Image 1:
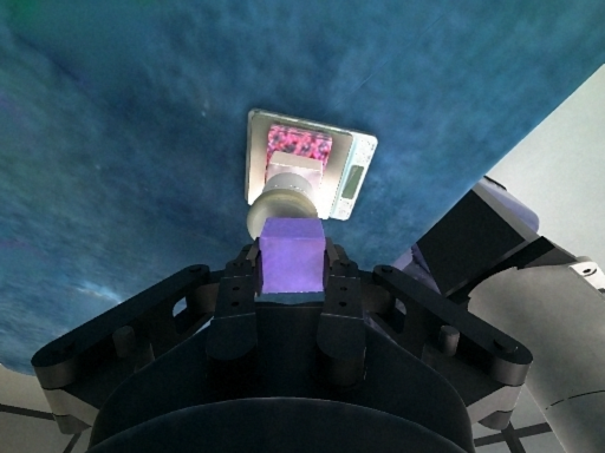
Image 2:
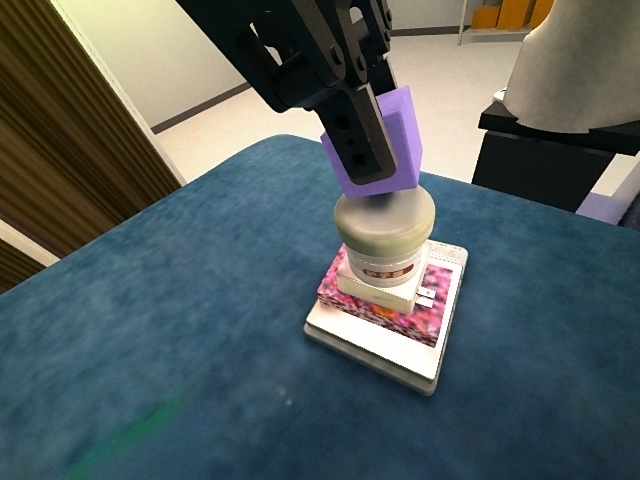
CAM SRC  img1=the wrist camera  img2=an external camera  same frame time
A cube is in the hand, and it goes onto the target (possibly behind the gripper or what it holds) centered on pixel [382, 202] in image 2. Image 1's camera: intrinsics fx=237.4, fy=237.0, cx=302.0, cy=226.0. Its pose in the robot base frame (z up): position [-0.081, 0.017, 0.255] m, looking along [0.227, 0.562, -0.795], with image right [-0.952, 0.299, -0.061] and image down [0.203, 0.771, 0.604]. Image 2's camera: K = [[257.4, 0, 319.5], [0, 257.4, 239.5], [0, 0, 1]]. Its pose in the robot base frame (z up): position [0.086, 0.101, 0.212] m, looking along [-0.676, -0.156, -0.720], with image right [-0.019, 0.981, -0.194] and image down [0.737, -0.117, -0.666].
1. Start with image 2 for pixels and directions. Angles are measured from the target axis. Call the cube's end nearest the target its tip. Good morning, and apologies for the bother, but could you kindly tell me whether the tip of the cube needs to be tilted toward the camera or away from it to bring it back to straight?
Away
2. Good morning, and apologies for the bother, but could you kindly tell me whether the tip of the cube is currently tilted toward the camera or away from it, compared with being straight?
Toward
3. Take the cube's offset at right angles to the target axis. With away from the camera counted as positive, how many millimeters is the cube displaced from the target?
9.8 mm
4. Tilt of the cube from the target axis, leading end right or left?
right
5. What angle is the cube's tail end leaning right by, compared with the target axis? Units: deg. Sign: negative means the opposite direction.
-13.6
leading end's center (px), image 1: [293, 240]
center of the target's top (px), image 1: [281, 230]
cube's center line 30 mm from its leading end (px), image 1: [293, 262]
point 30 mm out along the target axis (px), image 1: [275, 259]
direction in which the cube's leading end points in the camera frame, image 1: [-0.02, -0.38, 0.92]
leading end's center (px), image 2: [385, 175]
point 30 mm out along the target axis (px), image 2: [380, 152]
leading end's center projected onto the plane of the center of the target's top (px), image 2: [385, 190]
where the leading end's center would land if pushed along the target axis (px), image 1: [295, 231]
